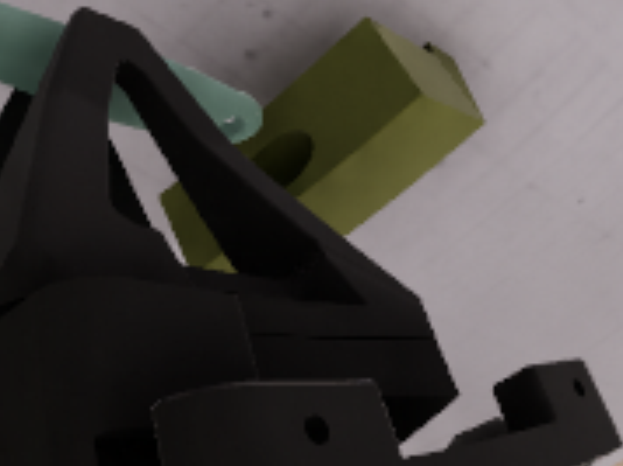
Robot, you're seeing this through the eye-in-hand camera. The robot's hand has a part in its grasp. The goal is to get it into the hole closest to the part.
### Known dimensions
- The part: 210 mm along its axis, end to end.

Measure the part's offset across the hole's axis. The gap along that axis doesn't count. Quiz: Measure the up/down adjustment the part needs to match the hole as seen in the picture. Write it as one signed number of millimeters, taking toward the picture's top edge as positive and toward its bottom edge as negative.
-7.8 mm
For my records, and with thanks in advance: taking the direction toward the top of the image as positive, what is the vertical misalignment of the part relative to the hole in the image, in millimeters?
+7.8 mm
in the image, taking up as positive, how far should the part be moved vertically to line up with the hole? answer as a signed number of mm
-7.8 mm
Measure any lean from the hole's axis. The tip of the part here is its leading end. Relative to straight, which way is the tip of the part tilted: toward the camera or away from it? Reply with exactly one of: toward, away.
toward
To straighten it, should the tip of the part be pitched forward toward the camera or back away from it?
The tip should be pitched back away from the camera.
